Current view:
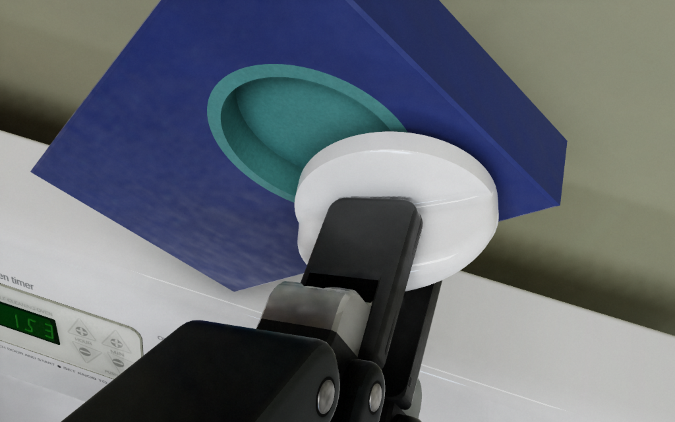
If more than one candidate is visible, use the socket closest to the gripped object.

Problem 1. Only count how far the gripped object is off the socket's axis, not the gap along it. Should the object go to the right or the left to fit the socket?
It should go to the left.
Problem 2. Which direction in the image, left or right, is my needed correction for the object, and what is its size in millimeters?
Left, 25.5 mm
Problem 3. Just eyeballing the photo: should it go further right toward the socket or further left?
It should go further left.
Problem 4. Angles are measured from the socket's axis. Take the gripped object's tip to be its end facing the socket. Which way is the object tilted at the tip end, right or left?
Left
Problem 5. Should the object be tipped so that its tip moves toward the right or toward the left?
Its tip should move toward the right.
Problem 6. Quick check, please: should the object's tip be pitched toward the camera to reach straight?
Yes
